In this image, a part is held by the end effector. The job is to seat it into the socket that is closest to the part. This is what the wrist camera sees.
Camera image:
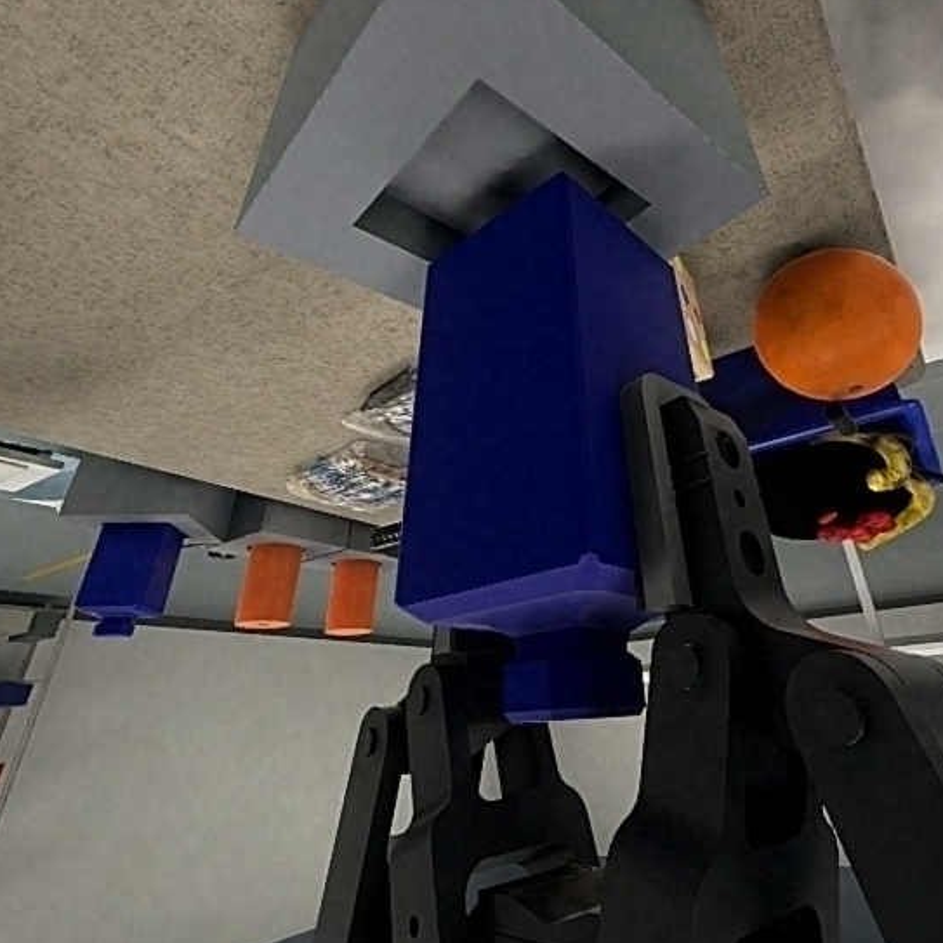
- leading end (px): (552, 265)
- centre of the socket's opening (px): (502, 214)
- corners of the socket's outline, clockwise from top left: (477, 75), (653, 204), (517, 304), (351, 224)
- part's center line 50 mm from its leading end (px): (562, 454)
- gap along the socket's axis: 3.7 mm
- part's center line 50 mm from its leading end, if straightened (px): (564, 455)
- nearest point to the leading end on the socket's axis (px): (502, 226)
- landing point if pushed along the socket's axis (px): (552, 254)

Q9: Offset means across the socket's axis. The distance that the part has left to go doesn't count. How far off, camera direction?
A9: 14.4 mm too far from the camera.

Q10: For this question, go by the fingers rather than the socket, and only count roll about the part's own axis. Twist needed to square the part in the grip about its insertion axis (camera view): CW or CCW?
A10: CCW

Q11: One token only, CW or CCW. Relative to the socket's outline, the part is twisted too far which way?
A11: CW

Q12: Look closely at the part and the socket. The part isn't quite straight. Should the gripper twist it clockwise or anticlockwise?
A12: anticlockwise

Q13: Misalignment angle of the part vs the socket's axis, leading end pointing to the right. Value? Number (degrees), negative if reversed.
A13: 0

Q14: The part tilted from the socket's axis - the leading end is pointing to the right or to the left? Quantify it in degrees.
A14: 0 degrees
